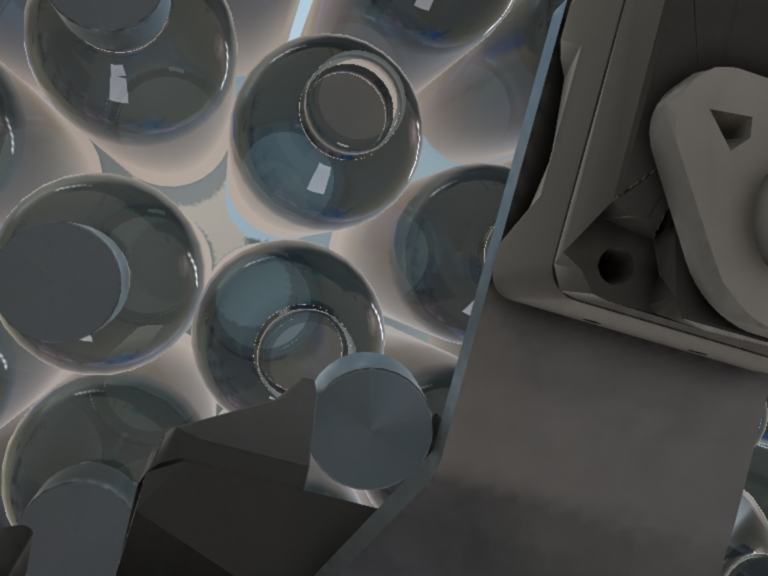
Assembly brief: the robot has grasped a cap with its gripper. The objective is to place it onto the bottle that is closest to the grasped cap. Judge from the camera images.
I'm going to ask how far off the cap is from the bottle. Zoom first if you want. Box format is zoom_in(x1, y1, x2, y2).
zoom_in(180, 210, 490, 520)
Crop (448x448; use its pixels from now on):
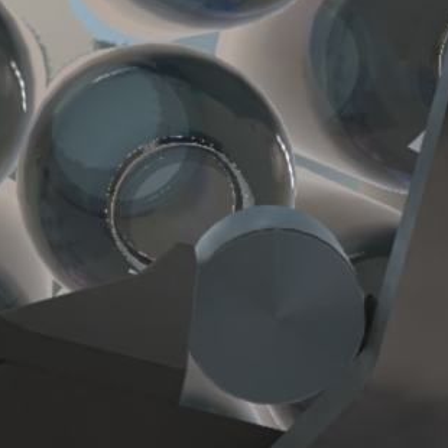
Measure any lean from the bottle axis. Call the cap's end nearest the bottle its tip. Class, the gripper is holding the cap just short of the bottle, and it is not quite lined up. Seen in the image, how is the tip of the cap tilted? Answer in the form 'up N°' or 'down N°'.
up 5°
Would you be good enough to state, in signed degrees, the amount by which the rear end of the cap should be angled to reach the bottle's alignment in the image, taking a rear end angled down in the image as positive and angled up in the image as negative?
-5°
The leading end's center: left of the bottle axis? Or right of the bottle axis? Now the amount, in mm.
right, 12 mm
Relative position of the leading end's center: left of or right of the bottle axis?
right
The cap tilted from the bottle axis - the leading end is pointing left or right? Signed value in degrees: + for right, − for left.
6
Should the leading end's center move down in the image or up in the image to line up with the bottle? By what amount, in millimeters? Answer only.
up, 10 mm
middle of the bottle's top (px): (187, 219)
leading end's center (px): (267, 287)
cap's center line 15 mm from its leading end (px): (274, 314)
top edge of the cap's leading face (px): (268, 204)
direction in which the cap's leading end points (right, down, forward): [-0.10, -0.13, 0.99]
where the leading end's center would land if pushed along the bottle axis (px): (256, 274)
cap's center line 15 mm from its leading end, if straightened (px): (285, 306)
